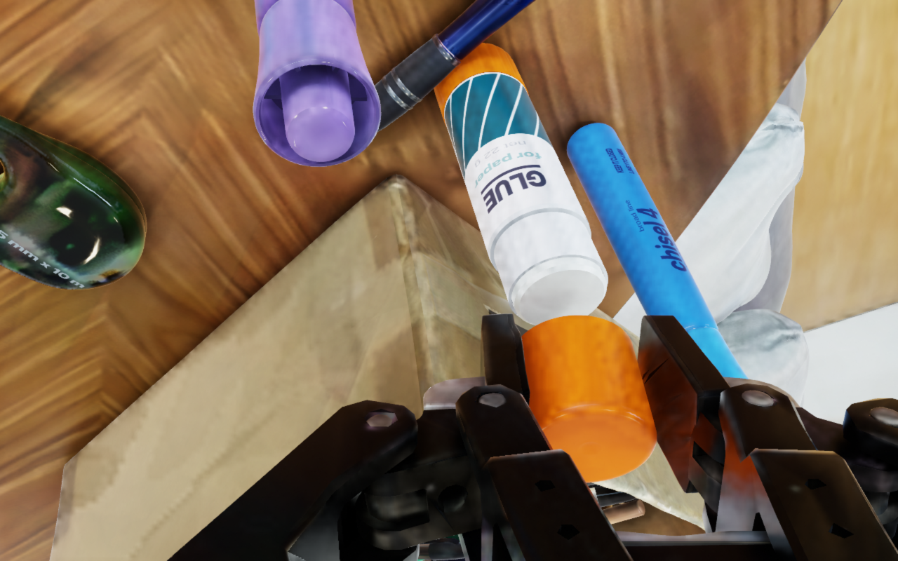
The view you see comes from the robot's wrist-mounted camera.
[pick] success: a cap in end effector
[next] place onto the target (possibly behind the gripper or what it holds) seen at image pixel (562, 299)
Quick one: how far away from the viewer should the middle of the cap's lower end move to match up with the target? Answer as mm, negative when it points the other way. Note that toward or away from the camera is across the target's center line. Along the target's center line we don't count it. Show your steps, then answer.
Leading end at (571, 356), target at (562, 299)
Gap along the axis ≈ 15.0 mm
Pushed straight on, it lands at (553, 307)
Its miss has a component of 3.8 px away from the viewer
Scale that way ≈ 2.56 px/mm
Offset = 3.8 / 2.56 = 1.5 mm
=> -1.5
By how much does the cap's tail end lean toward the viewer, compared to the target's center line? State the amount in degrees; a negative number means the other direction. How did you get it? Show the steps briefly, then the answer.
If it were straight, the cap would be seen about 56° from end-on
It's seen about 49° from end-on
Its tail end leans 56 - 49 = 7° toward the viewer, so its leading end points away from the viewer
=> 7
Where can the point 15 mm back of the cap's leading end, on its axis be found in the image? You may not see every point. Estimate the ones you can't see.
(580, 408)
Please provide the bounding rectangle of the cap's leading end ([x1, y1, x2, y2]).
[511, 314, 633, 393]
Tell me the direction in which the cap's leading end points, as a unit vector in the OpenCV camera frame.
[0.00, -0.67, 0.74]
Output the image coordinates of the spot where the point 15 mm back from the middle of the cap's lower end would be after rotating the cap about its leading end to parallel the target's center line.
(592, 411)
